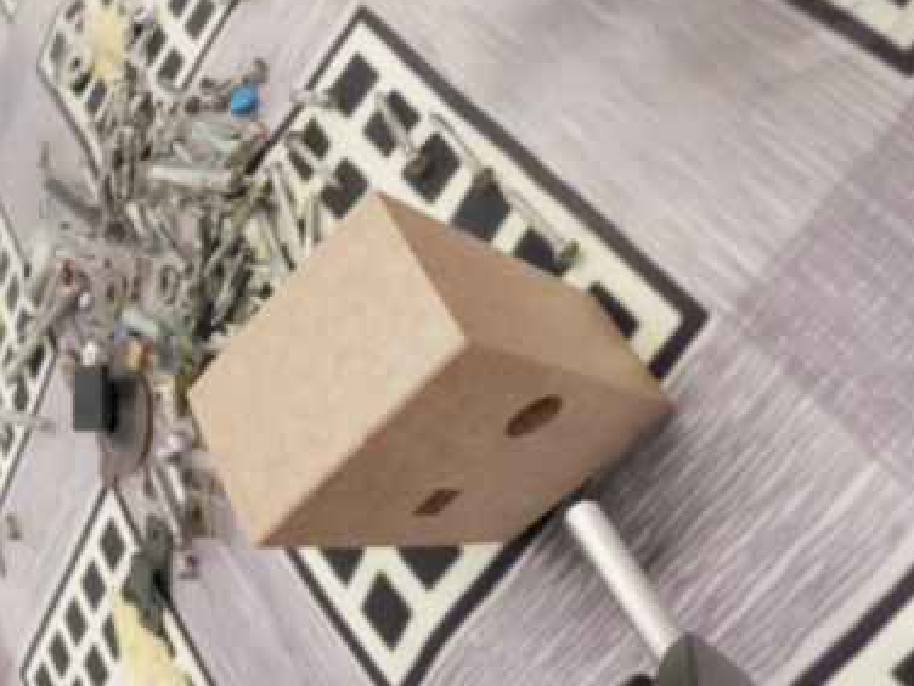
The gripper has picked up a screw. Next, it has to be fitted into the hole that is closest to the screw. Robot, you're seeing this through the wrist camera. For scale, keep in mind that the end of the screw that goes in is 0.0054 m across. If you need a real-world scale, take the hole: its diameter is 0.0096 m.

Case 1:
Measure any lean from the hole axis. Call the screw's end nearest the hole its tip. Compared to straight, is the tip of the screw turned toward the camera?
No
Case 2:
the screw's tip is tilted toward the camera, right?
no
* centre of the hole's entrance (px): [534, 416]
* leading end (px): [577, 509]
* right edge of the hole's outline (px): [562, 398]
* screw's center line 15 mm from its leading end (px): [635, 596]
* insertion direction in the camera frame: [-0.54, -0.74, 0.39]
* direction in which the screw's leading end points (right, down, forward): [-0.53, -0.70, 0.49]
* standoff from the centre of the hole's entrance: 15.1 mm
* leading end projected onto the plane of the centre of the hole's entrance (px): [522, 424]
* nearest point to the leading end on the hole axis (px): [590, 501]
